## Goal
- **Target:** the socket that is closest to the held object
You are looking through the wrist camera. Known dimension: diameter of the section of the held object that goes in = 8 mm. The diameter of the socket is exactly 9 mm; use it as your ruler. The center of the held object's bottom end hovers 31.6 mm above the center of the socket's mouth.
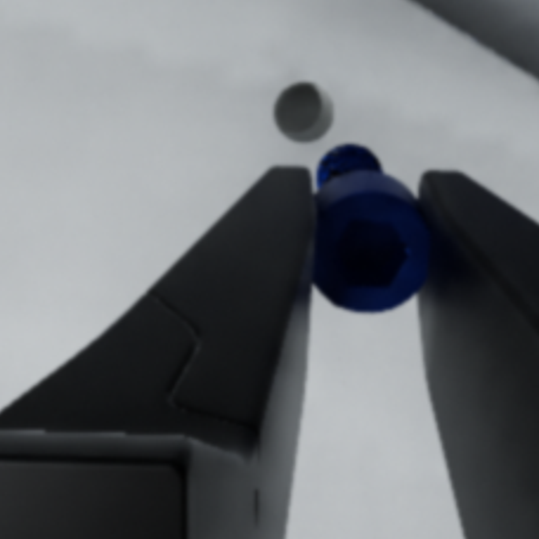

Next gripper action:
Swing the held object's tail end 5° right and 8° toward the top of the picture, pivoting on its leading end. Move the held object 1.7 mm left and 5.3 mm toward the top of the picture. Then push it straight in.
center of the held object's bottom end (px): (348, 174)
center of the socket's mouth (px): (304, 112)
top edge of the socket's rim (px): (304, 82)
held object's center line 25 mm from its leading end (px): (366, 243)
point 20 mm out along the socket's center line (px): (322, 123)
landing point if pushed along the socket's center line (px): (315, 146)
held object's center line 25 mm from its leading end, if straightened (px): (389, 208)
